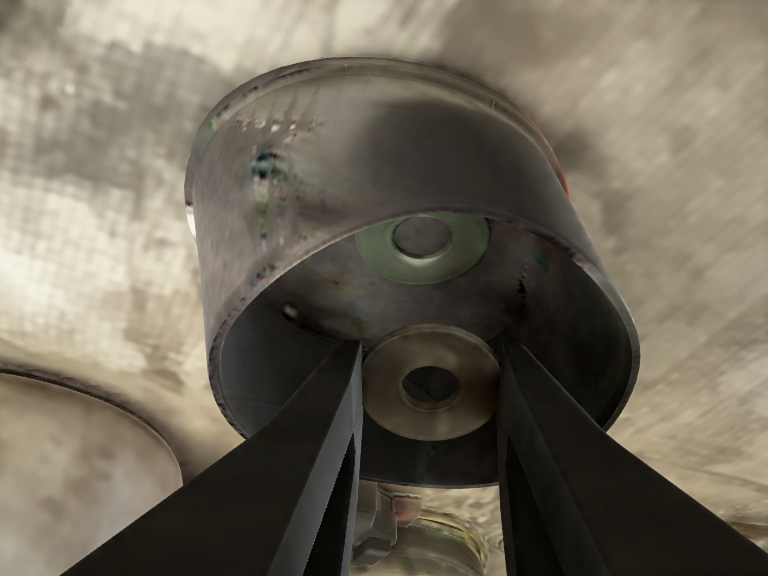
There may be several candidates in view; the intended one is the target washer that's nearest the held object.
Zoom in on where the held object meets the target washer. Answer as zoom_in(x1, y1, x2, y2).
zoom_in(220, 50, 660, 490)
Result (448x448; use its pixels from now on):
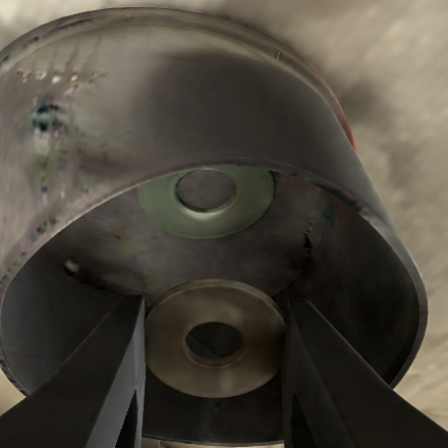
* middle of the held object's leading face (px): (214,336)
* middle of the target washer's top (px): (206,192)
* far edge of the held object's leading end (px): (215,390)
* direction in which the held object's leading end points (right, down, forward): [0.05, -0.56, 0.83]
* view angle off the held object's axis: 41°
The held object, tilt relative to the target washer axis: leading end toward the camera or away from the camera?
away
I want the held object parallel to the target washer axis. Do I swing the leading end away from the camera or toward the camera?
toward
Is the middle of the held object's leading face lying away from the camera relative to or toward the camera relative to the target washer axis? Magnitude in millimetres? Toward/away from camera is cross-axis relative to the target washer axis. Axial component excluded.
0 mm
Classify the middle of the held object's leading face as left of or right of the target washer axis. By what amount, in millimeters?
0 mm
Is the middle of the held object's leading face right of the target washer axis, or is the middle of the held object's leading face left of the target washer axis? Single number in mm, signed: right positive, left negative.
0
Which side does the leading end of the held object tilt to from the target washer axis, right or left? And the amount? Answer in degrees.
right, 1°
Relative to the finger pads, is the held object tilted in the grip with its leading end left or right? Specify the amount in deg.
0°
